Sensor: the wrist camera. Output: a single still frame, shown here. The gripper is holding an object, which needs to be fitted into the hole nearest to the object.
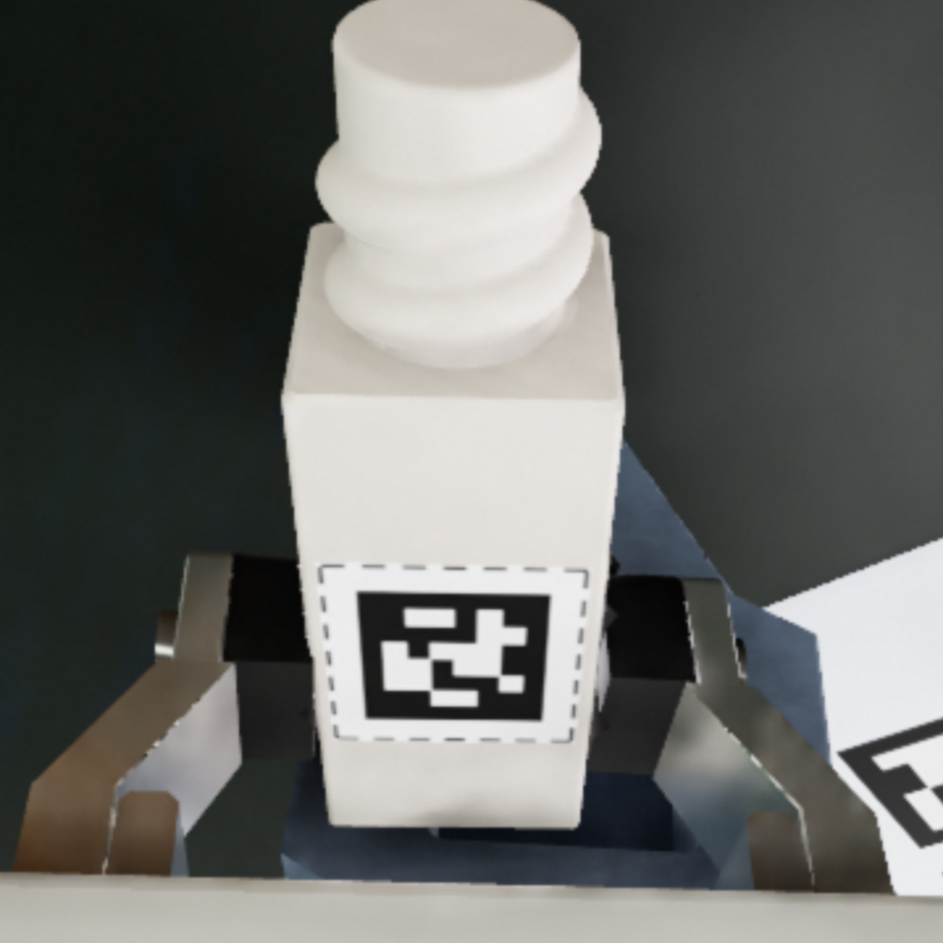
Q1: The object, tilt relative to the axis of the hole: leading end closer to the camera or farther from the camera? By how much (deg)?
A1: 4° closer

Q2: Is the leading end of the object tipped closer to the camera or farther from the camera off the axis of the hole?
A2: closer

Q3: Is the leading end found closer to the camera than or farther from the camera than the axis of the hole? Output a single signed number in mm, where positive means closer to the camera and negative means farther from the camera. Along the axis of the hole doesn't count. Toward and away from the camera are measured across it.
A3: 3.3

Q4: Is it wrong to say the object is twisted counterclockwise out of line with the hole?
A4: No

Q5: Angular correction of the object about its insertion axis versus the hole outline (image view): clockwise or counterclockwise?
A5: clockwise

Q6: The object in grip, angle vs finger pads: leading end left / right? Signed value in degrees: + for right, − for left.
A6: 5

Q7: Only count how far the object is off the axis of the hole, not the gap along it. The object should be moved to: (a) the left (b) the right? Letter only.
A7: b

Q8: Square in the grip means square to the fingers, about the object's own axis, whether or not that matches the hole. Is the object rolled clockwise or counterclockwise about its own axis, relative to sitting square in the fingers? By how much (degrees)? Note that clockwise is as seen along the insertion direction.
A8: 2° clockwise

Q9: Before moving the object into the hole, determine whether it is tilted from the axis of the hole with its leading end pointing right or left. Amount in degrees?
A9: 0°

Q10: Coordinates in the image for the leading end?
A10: (456, 734)

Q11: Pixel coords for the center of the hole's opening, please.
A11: (567, 733)

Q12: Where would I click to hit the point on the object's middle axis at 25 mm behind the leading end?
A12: (456, 593)

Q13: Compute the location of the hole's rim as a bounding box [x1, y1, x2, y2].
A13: [426, 626, 702, 853]

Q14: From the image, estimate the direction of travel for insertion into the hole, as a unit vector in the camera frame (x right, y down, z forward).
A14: [-0.04, 0.61, 0.79]

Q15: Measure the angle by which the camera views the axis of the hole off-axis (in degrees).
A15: 36

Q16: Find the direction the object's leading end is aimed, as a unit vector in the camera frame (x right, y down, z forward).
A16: [-0.03, 0.67, 0.74]

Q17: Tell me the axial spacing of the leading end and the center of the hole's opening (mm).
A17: 3.0

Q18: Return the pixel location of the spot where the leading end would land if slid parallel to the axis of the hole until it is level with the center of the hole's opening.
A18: (456, 748)

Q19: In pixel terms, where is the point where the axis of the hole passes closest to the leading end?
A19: (568, 720)

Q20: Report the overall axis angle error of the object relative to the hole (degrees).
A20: 4
